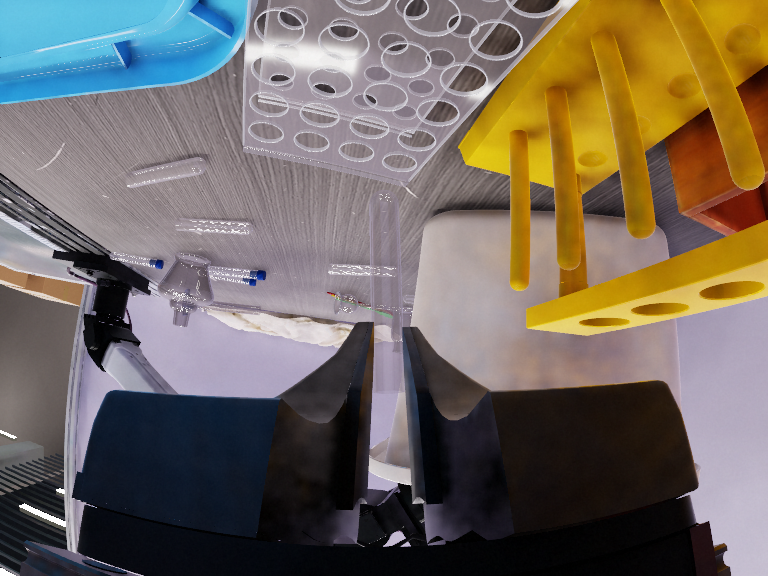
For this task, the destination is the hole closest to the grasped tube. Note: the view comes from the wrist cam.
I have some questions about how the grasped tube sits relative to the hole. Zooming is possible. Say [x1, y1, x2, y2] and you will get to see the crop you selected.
[280, 130, 460, 310]
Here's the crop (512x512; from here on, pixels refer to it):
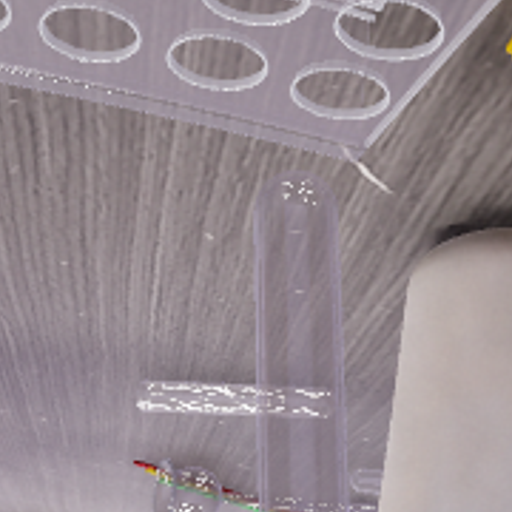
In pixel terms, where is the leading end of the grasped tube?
(295, 173)
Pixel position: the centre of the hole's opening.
(340, 95)
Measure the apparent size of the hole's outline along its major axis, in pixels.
93
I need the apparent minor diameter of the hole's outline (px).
47
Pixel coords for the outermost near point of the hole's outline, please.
(343, 71)
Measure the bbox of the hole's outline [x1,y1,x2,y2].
[294, 70, 386, 119]
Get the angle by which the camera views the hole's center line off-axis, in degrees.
59
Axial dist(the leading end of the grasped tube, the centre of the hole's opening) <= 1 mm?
No
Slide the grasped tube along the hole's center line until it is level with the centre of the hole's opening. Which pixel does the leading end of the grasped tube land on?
(305, 90)
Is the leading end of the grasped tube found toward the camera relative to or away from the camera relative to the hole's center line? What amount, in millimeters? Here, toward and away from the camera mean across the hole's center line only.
0.4 mm toward
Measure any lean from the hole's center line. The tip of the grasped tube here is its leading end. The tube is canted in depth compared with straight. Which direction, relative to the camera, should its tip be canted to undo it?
Away from the camera
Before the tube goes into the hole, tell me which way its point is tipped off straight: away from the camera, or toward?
Toward
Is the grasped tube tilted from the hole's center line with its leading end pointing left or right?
Left
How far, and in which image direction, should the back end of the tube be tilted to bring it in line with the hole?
7° to the left
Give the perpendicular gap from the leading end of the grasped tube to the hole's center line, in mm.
5.2
